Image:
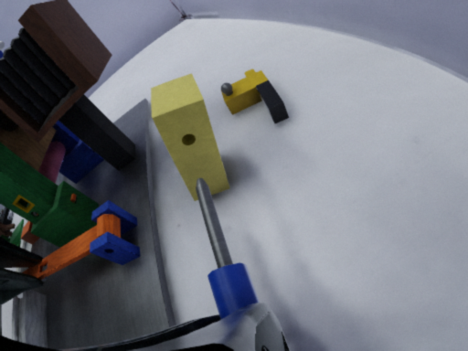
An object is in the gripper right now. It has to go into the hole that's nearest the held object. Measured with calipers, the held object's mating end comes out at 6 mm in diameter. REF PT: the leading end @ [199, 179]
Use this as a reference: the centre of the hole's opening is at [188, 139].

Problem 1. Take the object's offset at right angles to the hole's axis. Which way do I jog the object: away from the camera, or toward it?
toward

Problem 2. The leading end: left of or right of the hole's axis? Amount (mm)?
right, 0.1 mm

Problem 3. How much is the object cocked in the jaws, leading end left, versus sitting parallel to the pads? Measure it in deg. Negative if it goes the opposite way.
0

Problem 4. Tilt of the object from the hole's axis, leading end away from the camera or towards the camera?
towards
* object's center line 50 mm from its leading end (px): [232, 286]
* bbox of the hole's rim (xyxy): [181, 134, 195, 145]
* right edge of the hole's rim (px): [195, 137]
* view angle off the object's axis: 55°
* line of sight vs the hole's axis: 37°
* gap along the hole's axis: 23.3 mm
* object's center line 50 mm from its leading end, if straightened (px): [232, 282]
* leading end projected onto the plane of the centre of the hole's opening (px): [191, 148]
